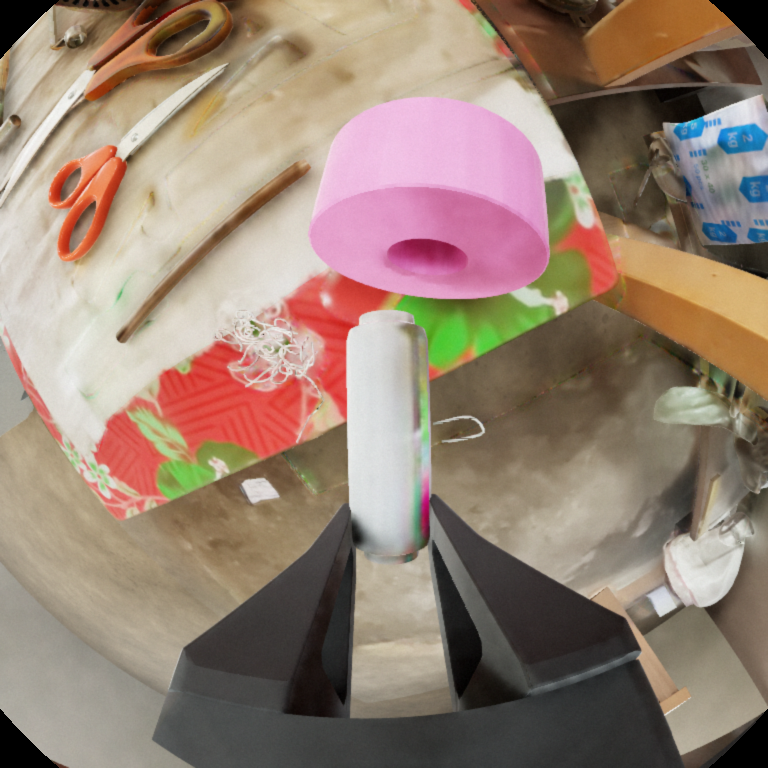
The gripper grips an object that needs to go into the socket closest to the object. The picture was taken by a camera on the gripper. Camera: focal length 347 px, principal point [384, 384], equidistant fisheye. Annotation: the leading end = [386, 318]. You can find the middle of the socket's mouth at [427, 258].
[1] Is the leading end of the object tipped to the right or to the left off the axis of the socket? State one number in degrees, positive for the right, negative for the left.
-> -8

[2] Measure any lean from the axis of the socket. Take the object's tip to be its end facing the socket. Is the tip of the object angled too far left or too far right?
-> Too far left
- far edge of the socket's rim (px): [424, 274]
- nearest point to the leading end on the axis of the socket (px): [421, 321]
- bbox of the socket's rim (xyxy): [387, 238, 468, 274]
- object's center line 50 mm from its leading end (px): [390, 475]
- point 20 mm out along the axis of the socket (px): [421, 313]
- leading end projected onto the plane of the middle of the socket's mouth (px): [394, 255]
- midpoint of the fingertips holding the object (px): [389, 513]
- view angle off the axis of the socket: 64°
